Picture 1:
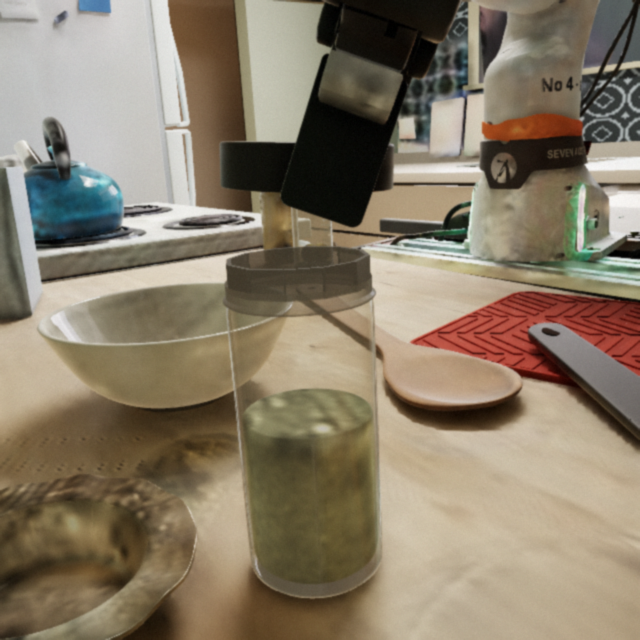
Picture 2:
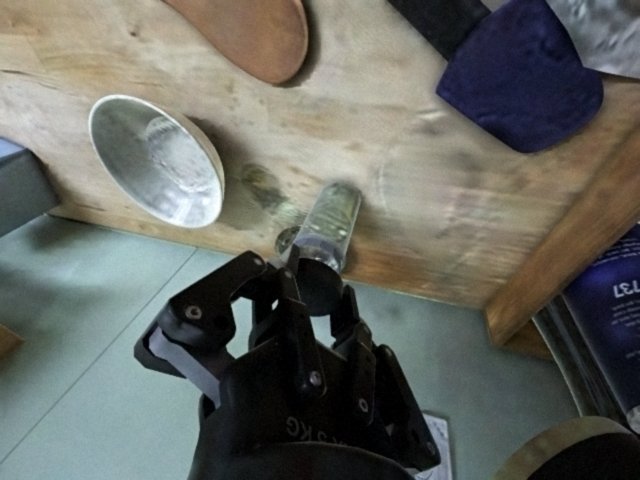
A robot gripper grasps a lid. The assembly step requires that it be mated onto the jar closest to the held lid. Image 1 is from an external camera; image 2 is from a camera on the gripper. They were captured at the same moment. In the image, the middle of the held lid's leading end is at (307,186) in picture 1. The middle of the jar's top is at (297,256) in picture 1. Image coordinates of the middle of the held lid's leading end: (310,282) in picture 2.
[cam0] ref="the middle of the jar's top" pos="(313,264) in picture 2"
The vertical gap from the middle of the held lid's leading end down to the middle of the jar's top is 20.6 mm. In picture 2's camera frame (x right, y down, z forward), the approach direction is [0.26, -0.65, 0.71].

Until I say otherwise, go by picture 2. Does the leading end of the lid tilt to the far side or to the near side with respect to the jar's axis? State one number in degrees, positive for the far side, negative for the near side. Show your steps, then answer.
Leading end at (310,282)
10 mm back along its center line: (306,293)
If it were straight, that would be at (306,293)
The difference has a component of 0.5 px to the near side
At about 0.78 px/mm, that's 0.5 / 0.78 = 0.6 mm
Its rear end leans asin(0.6 / 10) = 3° that way, so its leading end points to the far side
So: 3

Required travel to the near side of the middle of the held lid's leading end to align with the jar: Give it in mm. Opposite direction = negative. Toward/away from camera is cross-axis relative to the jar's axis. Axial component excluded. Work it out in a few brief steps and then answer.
Picture 2: leading end at (310,282), jar at (313,264)
Picture 1: leading end at (307,186), jar at (297,256)
Let g be the gap along the axis, d the offset away from picture 2's camera, and s the offset to the right in picture 2
s ≈ 2.6 mm
In picture 2 it looks 13.5 mm out along the axis: 0.77 g + 0.64 d - 0.01 s = 13.5
In picture 1 it looks 4.3 mm across the axis (right is positive): -0.95 d + 0.33 s = 4.3
Solving: g = 20.6 mm, d = -3.6 mm
So: -3.6

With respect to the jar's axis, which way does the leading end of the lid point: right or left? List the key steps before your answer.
Leading end at (310,282)
10 mm back along its center line: (306,293)
If it were straight, that would be at (306,293)
The difference has a component of 0.4 px right
At about 1.39 px/mm, that's 0.4 / 1.39 = 0.3 mm
Its rear end leans asin(0.3 / 10) = 2° that way, so its leading end points left
So: Left

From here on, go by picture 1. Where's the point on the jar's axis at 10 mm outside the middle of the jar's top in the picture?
(294,223)

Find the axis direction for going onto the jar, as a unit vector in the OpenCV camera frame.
[0.06, 0.96, 0.27]

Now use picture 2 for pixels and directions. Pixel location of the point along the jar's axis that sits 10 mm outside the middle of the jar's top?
(309,273)

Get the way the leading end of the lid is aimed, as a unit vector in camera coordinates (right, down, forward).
[0.21, -0.62, 0.75]

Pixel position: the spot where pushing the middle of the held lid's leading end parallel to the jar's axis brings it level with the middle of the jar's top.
(317,262)

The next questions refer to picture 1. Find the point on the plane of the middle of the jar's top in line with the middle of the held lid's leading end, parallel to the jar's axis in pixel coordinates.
(311,255)
